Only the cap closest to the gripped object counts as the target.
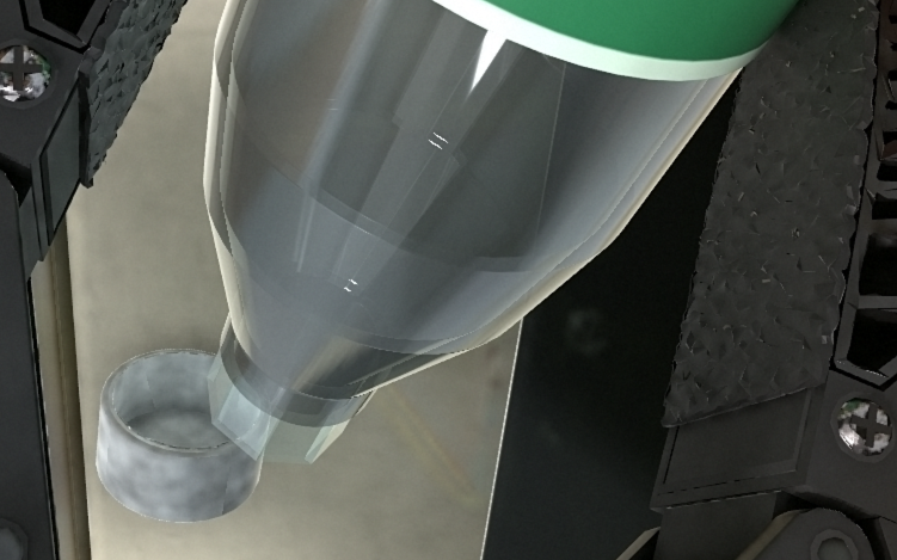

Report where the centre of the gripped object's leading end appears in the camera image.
(274, 404)
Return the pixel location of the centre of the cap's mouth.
(187, 399)
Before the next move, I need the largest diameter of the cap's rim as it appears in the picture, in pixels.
149 px
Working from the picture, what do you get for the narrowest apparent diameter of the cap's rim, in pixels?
95 px
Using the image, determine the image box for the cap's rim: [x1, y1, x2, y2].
[112, 353, 260, 449]
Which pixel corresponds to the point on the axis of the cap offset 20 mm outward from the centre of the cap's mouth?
(199, 303)
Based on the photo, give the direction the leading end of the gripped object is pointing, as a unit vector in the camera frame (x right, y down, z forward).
[-0.32, 0.66, 0.67]
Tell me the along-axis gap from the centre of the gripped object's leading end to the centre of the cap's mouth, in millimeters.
6.8 mm
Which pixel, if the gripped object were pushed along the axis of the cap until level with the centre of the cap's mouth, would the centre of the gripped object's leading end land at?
(269, 436)
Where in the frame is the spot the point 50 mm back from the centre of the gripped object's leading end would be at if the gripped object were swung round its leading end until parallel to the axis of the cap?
(324, 130)
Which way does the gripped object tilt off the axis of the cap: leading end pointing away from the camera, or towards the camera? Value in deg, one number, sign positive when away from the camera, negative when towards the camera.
12
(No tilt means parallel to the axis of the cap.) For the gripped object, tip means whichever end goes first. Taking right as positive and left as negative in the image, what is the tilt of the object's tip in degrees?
-11°
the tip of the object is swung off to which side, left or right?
left
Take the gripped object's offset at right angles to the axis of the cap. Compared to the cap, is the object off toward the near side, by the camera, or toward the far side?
Toward the near side, 6.4 mm.
